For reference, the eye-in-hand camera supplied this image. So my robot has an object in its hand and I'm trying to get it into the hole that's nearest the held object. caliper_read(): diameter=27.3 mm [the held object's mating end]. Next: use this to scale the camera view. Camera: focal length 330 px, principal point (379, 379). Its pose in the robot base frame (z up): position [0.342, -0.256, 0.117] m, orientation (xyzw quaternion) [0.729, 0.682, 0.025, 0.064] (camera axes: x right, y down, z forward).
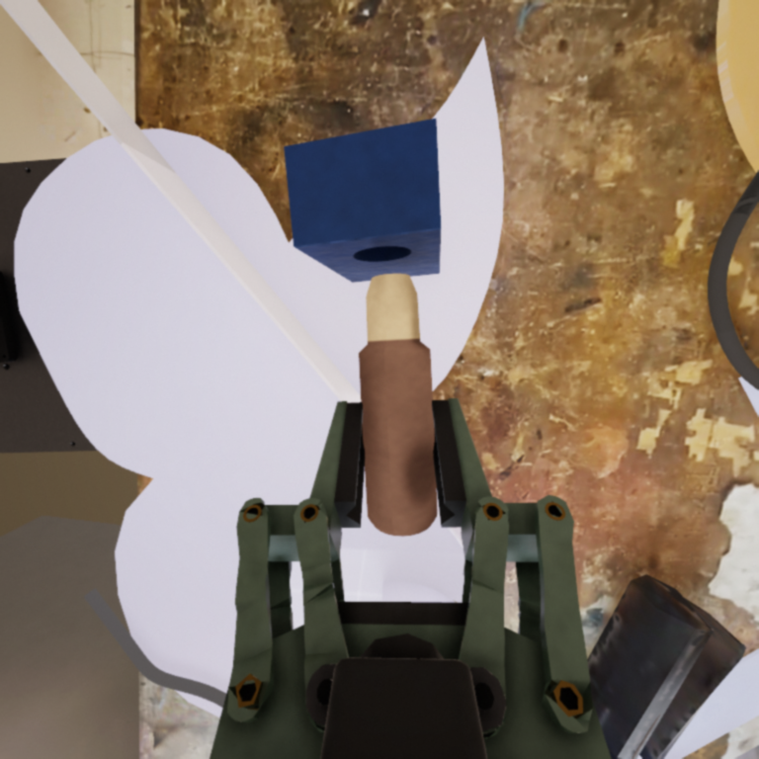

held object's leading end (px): (390, 275)
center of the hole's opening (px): (382, 254)
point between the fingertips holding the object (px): (397, 416)
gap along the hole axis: 11.7 mm
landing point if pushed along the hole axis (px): (388, 249)
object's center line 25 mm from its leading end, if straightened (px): (394, 329)
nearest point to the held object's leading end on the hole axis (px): (383, 279)
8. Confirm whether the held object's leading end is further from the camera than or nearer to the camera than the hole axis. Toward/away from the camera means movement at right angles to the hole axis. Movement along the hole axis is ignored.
nearer
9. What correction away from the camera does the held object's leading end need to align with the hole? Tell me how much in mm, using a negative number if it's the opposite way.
+8.6
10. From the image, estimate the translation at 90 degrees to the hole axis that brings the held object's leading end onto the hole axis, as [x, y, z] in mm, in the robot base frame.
[0.0, -3.4, -8.5]
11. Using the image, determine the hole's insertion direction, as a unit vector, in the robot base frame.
[-1.00, 0.00, 0.00]
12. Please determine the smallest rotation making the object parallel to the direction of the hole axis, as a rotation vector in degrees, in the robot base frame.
[0, 1, 1]
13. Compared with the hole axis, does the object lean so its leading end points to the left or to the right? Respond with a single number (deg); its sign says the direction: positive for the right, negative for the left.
+1
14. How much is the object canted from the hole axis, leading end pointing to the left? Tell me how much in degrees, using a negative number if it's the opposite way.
-1
